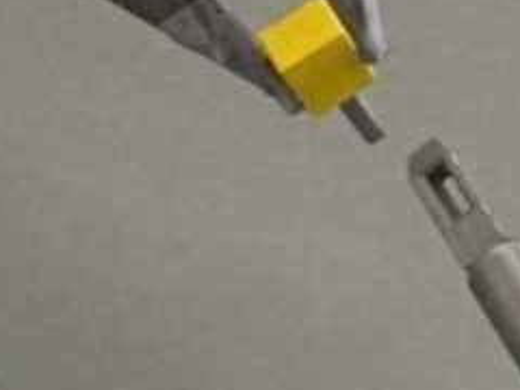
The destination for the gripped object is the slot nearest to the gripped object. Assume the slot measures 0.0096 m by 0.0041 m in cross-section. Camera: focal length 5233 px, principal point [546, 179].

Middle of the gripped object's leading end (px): [373, 132]
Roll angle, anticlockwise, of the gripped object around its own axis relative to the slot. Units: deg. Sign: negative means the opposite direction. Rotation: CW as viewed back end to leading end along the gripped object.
0
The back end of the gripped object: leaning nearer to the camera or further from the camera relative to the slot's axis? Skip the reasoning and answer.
Nearer
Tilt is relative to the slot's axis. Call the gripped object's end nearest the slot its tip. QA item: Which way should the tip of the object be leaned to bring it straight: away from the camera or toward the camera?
The tip should be leaned 9° toward the camera.
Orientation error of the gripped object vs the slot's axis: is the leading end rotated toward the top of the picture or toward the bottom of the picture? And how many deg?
Down, 13°
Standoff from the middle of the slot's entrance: 16.1 mm
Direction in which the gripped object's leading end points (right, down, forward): [0.20, 0.31, 0.93]
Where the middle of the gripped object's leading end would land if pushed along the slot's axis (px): [416, 147]
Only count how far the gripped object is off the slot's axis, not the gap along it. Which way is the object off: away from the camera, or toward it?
away
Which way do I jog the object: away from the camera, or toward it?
toward
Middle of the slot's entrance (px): [445, 191]
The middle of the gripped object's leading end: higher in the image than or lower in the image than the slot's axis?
Higher
